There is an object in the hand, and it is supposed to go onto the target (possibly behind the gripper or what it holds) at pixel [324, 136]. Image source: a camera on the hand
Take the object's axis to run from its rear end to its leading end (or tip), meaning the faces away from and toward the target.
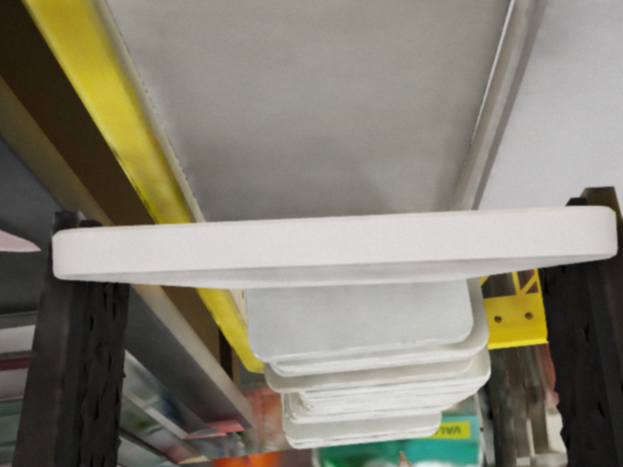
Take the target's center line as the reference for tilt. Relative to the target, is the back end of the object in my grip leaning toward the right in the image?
No
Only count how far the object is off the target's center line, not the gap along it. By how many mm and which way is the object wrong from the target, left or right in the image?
1 mm left
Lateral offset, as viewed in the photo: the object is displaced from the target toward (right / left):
Left
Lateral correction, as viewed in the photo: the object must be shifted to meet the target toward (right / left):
Right
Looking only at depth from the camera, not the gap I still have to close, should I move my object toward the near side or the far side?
Toward the near side.
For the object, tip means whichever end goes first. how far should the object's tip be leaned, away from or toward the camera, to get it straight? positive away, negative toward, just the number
+19°
